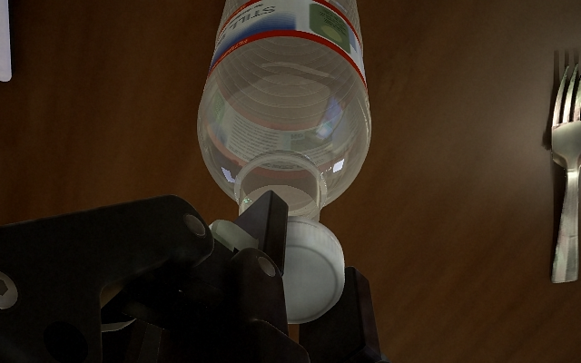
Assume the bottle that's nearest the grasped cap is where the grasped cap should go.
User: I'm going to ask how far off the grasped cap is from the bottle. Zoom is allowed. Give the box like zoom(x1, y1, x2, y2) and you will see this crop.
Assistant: zoom(190, 110, 410, 330)
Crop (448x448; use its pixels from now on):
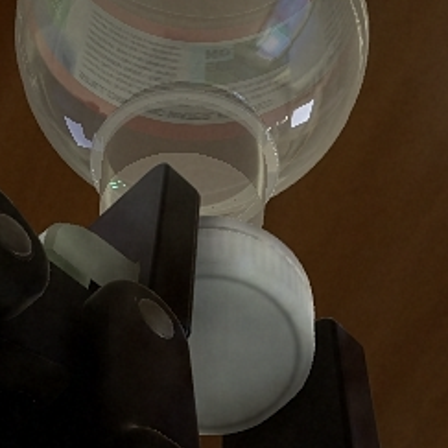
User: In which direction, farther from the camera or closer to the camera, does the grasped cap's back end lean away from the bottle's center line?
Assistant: closer
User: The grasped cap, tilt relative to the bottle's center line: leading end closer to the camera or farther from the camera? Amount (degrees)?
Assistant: farther, 15 degrees
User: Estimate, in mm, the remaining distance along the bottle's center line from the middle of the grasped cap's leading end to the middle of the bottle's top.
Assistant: 16.8 mm
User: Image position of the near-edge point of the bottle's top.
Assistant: (183, 151)
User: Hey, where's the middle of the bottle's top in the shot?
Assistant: (181, 215)
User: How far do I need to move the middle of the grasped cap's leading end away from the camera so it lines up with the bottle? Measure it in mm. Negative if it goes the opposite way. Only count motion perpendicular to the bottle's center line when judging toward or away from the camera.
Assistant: -1.5
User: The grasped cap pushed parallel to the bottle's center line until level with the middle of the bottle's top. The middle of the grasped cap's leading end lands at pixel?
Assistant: (211, 224)
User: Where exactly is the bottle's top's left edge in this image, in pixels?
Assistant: (98, 211)
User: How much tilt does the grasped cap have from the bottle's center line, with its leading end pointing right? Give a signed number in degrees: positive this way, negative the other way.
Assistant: 0
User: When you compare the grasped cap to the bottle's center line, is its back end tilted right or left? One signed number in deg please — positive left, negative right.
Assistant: 0
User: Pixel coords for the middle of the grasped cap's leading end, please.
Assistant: (209, 306)
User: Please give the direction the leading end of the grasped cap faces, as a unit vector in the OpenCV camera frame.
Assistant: [0.02, -0.41, 0.91]
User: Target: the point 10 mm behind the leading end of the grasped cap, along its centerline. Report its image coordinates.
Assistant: (208, 346)
